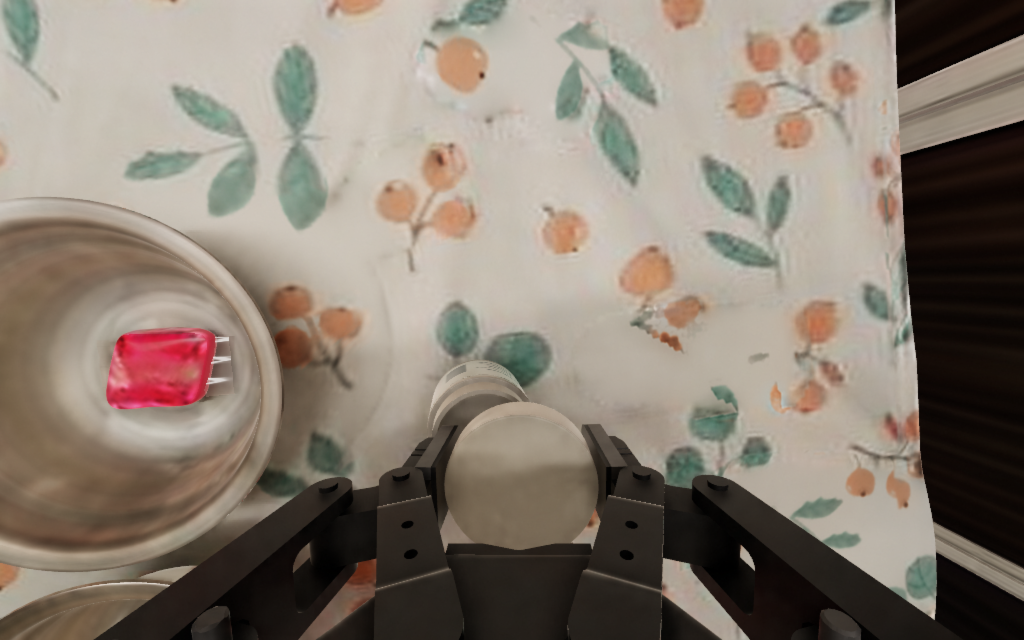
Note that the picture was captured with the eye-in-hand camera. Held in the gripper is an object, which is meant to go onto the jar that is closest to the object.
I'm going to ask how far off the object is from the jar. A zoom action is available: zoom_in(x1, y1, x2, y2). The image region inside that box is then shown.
zoom_in(410, 330, 670, 590)
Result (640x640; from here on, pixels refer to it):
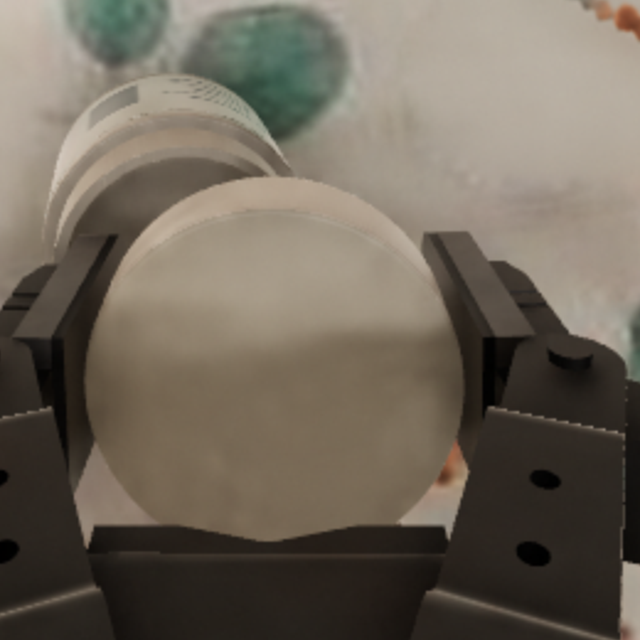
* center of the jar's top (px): (183, 272)
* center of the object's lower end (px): (273, 343)
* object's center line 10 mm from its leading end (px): (273, 382)
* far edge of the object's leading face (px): (312, 500)
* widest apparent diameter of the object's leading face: 347 px
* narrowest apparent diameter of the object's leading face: 326 px
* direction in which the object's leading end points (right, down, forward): [0.03, -0.12, 0.99]
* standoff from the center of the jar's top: 0.0194 m
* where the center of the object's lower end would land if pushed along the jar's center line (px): (254, 286)
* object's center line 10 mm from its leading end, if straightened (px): (286, 380)
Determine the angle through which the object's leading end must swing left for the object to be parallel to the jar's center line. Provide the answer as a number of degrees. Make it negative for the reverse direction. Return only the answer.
10.2
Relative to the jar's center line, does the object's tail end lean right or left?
left
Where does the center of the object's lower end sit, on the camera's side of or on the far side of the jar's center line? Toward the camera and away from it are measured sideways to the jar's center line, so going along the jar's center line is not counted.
far side
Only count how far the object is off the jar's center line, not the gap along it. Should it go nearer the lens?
Yes
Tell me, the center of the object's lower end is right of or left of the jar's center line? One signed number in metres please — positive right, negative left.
0.0108
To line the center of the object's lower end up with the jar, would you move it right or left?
left
